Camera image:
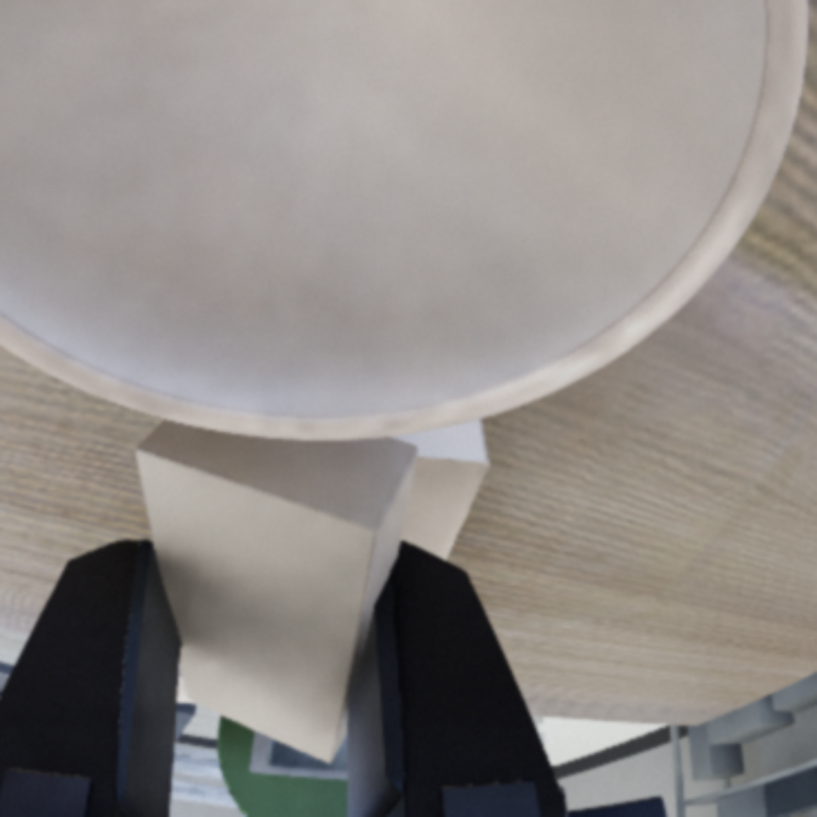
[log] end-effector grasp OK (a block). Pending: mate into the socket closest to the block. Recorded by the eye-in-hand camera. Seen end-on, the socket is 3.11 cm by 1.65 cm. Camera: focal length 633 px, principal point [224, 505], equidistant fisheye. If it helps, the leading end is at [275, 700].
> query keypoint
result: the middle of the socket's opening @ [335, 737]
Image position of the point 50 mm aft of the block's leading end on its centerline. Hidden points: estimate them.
[275, 508]
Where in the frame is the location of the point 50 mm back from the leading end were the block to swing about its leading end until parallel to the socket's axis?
[268, 577]
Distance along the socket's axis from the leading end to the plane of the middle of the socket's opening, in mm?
Hard to tell when looking along the axis: roughly 32 to 48 mm. A look from the side would settle it.
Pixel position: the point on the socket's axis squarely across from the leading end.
[349, 694]
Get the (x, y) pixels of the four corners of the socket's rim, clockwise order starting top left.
[273, 700], [400, 707], [398, 773], [266, 765]
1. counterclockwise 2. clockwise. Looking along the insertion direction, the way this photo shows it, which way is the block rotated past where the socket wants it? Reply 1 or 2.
2
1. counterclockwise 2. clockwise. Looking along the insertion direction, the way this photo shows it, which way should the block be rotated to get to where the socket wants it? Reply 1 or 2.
1
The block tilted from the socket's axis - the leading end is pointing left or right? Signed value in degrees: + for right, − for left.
-1
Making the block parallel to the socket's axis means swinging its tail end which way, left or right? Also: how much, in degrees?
left, 1°
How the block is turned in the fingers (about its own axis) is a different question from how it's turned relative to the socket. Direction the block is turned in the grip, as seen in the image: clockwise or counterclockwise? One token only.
clockwise
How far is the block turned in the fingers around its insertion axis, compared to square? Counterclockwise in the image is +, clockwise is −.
-26°
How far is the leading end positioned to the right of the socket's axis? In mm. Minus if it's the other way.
-13.7
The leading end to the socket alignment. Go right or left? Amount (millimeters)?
right, 13.7 mm
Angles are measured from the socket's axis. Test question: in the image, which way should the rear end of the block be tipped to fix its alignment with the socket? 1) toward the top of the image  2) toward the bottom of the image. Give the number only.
2
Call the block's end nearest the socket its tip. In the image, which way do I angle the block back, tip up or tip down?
Tip up
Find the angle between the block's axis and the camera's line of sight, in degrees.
28°
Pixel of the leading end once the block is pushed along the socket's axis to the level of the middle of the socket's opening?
[277, 741]
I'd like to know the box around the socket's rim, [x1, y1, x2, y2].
[266, 700, 400, 773]
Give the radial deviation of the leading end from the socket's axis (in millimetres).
13.7 mm
